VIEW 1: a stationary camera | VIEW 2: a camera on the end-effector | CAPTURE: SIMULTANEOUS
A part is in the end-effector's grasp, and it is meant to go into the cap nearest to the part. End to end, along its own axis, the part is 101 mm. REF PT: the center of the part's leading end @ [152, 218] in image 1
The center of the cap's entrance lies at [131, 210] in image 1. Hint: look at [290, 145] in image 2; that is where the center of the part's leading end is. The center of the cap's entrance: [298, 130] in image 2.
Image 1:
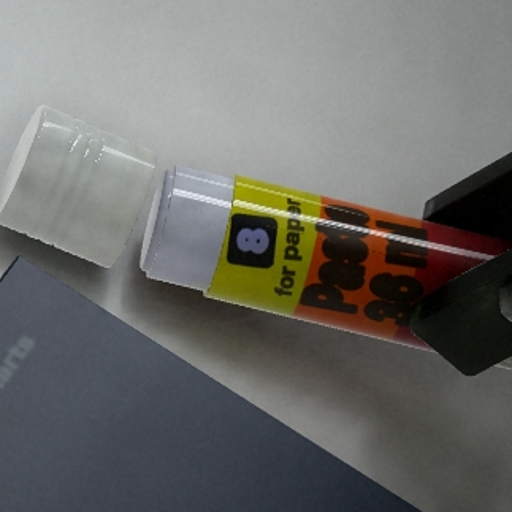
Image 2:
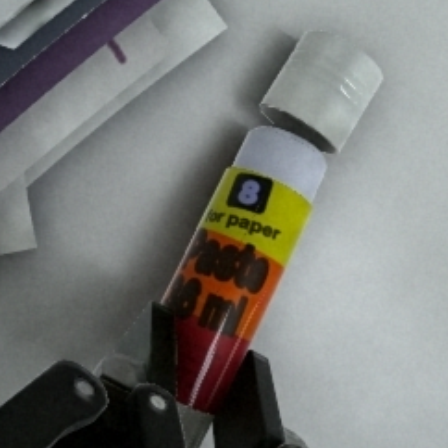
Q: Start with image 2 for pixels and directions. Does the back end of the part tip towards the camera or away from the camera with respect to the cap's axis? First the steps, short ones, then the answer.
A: If it were straight, the part would be seen about 80° from end-on
It's seen about 72° from end-on
Its back end leans 80 - 72 = 8° towards the camera, so its leading end points away from the camera
Answer: towards
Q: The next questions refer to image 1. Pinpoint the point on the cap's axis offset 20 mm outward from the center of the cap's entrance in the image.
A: [210, 243]
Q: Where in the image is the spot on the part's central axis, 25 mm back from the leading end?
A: [256, 244]
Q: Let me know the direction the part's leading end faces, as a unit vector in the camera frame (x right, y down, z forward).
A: [-0.97, -0.24, -0.04]
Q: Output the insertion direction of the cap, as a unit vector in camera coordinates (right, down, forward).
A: [-0.92, -0.38, -0.12]
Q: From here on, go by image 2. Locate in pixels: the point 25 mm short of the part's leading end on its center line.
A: [256, 216]
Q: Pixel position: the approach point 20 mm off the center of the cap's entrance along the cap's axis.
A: [264, 184]
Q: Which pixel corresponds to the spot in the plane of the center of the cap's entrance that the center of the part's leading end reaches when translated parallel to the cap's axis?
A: [298, 130]
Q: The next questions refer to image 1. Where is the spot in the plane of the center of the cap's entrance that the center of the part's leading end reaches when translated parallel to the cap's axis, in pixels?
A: [131, 210]
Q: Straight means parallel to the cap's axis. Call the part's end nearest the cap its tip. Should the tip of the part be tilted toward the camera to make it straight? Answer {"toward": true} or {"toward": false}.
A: {"toward": true}
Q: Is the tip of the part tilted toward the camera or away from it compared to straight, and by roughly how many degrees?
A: Away from the camera, 4°
